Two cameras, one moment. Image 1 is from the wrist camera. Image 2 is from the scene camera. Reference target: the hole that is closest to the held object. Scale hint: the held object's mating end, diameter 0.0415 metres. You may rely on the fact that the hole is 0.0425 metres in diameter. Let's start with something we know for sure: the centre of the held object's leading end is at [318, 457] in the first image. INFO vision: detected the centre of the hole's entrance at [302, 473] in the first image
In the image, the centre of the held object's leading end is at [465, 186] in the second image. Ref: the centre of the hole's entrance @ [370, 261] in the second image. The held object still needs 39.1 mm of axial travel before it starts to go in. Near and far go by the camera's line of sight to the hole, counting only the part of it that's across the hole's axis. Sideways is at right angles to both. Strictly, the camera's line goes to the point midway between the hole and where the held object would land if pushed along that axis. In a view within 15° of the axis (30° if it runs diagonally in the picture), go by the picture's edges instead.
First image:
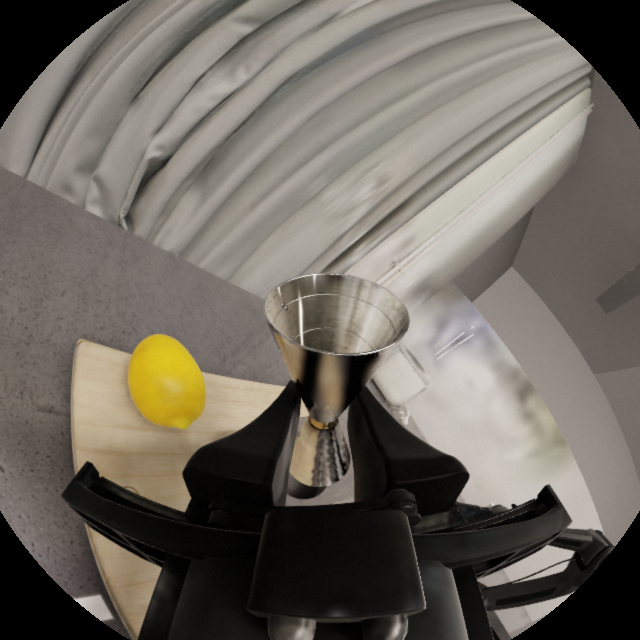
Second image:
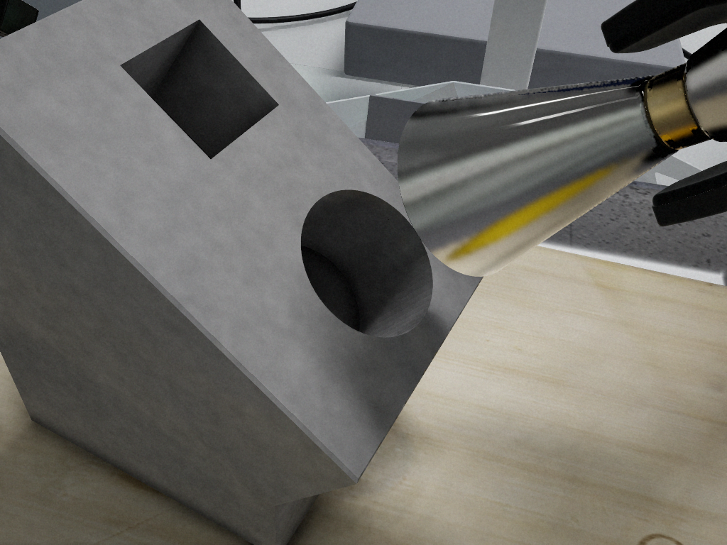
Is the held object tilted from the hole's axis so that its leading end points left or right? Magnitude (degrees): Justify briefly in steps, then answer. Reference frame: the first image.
Leading end at [318, 457]
50 mm back along its center line: [323, 416]
If it were straight, that would be at [344, 420]
The difference has a component of 19.5 px left
At about 2.04 px/mm, that's 19.5 / 2.04 = 9.6 mm
Its rear end leans asin(9.6 / 50) = 11° that way, so its leading end points right
So: right, 11°
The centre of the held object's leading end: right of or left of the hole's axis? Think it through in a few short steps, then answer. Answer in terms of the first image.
Leading end at [318, 457], hole at [302, 473]
Gap along the axis ≈ 39.1 mm
Pushed straight in, it lands at [304, 474]
Its miss has a component of 2.8 px right
Scale that way ≈ 1.3 px/mm
Offset = 2.8 / 1.3 = 2.2 mm
So: right
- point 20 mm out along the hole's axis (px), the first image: [308, 465]
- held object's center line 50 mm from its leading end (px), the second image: [675, 109]
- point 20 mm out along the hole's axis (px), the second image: [416, 230]
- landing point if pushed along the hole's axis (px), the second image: [369, 253]
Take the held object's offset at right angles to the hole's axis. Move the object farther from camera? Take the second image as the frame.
No
